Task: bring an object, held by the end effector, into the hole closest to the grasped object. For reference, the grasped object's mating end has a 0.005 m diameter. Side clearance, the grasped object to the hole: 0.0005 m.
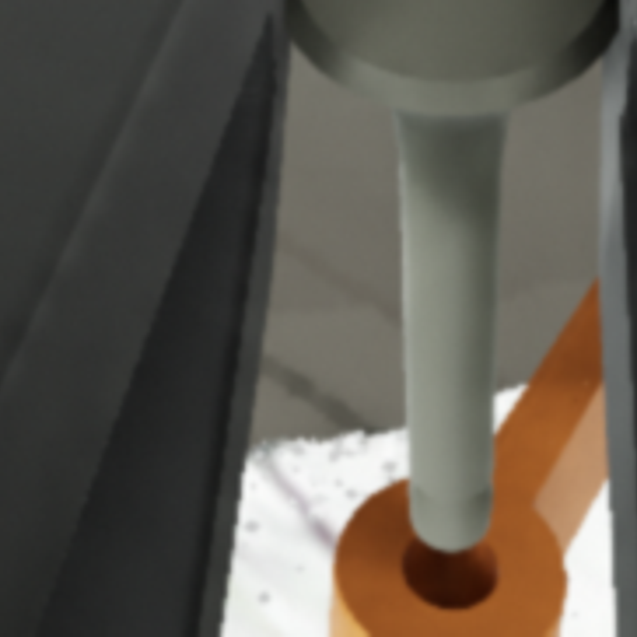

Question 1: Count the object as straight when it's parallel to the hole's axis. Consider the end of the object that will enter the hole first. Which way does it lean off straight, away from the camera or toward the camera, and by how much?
Away from the camera, 7.4°
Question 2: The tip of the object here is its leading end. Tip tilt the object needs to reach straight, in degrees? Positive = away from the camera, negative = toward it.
-7.4°
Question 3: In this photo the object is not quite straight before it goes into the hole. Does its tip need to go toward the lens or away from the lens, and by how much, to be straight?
Toward the lens, 7.4°
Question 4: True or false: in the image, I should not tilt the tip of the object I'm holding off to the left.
False
